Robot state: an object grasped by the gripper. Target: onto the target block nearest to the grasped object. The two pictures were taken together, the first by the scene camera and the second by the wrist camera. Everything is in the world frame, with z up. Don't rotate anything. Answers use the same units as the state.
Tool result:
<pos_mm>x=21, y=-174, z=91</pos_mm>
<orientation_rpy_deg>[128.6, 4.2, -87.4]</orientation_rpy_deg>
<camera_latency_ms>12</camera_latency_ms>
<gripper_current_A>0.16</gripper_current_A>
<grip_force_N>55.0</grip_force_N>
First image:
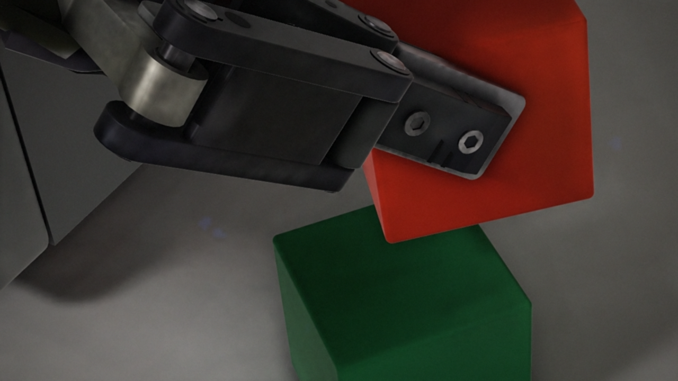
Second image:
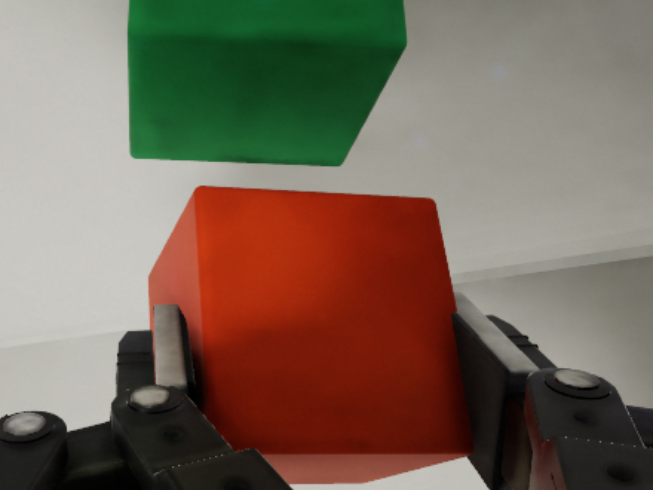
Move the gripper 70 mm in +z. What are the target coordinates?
x=21, y=-174, z=161

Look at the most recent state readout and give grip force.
55.0 N
